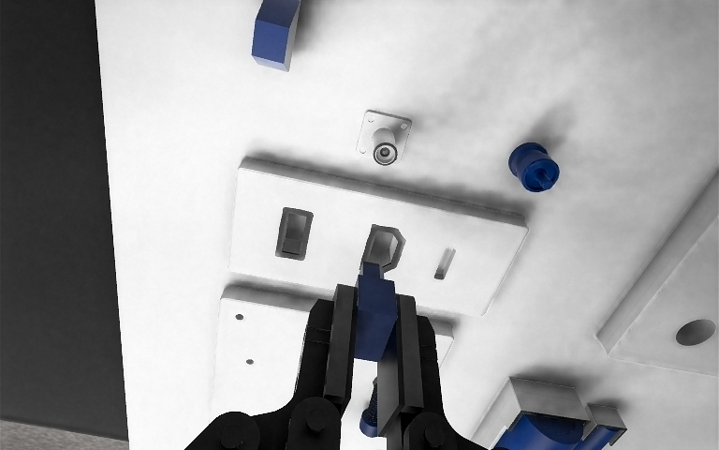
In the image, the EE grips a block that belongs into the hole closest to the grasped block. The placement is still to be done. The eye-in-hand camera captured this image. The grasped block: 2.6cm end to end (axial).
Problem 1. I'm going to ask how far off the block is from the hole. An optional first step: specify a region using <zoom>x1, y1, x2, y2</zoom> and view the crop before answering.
<zoom>290, 170, 510, 390</zoom>
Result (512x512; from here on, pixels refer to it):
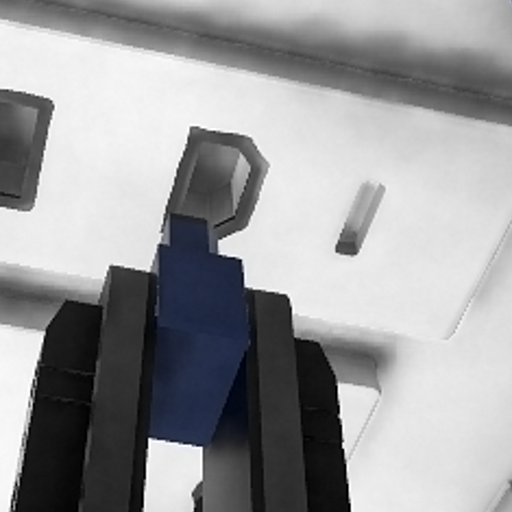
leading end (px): (182,258)
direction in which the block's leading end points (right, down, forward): [0.01, -0.55, 0.84]
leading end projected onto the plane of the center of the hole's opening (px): (179,161)

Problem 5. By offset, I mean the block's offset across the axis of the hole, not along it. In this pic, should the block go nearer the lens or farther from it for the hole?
Farther

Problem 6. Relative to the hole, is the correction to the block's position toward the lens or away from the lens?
Away from the lens
